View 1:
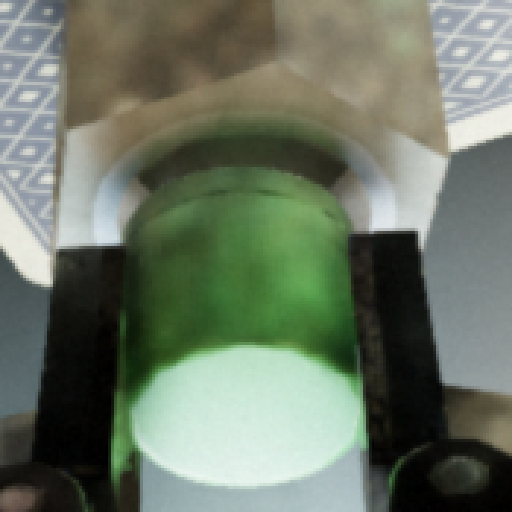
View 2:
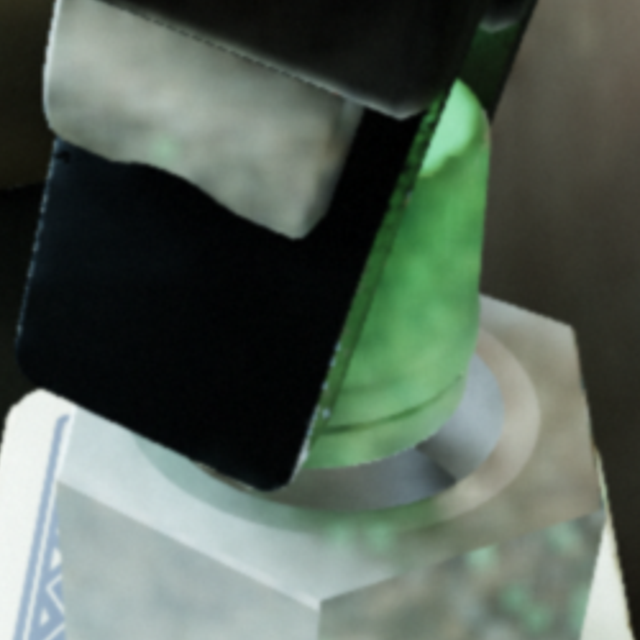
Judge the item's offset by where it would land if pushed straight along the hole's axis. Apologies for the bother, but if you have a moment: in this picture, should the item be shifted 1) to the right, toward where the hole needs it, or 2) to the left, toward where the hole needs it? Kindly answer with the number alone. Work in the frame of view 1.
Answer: 1

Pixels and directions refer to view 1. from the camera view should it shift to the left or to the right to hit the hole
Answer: to the right

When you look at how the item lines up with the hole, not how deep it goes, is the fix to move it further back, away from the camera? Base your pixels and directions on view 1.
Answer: No

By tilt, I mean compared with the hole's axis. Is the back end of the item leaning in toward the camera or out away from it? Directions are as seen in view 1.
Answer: away
